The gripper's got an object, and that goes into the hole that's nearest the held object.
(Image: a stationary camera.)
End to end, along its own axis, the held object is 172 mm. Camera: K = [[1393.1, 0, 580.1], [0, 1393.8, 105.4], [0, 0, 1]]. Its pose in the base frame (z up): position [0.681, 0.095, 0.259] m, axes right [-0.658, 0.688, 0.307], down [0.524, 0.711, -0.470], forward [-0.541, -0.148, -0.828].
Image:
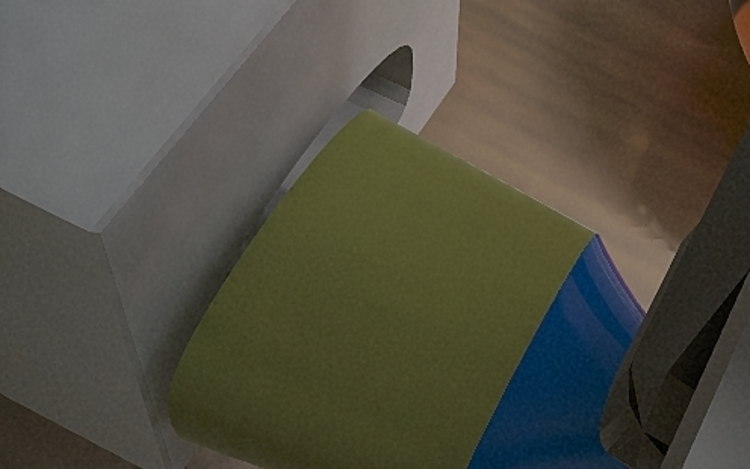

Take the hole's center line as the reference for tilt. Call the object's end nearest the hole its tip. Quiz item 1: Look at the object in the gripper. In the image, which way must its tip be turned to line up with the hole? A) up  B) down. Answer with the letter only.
A
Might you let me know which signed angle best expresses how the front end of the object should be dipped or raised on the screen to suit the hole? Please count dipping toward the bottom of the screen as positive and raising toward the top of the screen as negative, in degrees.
-2°
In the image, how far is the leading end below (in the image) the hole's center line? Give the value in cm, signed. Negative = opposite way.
+1.25
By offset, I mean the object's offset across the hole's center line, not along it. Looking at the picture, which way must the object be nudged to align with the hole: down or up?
Up
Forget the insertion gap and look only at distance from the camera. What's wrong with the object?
Too close to the camera.
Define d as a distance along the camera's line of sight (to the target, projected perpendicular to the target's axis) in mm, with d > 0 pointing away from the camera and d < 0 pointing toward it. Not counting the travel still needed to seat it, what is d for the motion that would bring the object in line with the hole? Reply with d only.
14.1
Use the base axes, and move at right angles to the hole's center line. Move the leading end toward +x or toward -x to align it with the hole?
-x
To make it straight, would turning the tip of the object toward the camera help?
Yes
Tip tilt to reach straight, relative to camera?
2° toward the camera.
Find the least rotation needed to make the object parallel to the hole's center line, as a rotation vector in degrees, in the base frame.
[-3, 0, -1]
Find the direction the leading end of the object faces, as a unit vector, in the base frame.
[0.30, -0.91, -0.29]
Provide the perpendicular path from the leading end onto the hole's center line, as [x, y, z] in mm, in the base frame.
[-17.1, -3.4, -7.1]
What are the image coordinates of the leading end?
(283, 264)
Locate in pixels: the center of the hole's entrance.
(323, 186)
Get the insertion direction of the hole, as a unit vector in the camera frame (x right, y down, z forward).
[-0.90, -0.40, 0.18]
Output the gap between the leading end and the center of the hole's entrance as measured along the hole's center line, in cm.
0.48 cm
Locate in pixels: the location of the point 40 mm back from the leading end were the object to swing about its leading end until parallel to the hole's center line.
(541, 389)
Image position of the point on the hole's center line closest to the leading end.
(350, 199)
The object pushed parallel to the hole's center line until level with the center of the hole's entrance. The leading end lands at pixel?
(254, 250)
